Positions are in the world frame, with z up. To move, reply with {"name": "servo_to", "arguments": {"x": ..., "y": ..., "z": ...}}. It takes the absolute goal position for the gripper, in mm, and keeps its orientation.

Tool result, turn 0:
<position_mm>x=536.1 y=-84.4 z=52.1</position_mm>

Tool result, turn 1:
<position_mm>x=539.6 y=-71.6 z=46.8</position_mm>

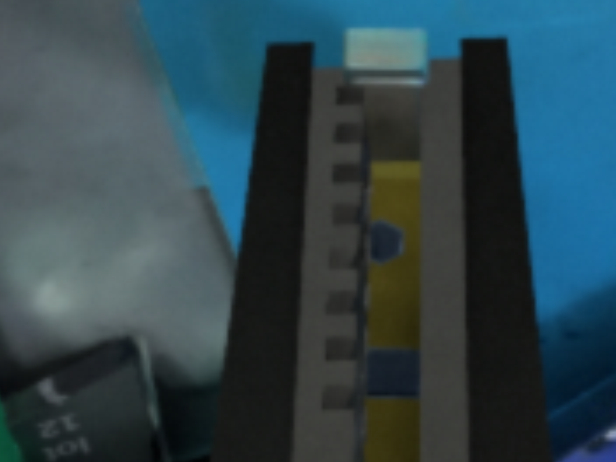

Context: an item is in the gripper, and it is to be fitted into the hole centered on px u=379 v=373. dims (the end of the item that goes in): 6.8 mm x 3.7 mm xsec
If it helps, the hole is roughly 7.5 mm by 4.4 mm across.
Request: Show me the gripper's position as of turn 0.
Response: x=536.1 y=-84.4 z=52.1

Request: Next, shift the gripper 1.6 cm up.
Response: {"name": "servo_to", "arguments": {"x": 539.6, "y": -71.6, "z": 62.8}}
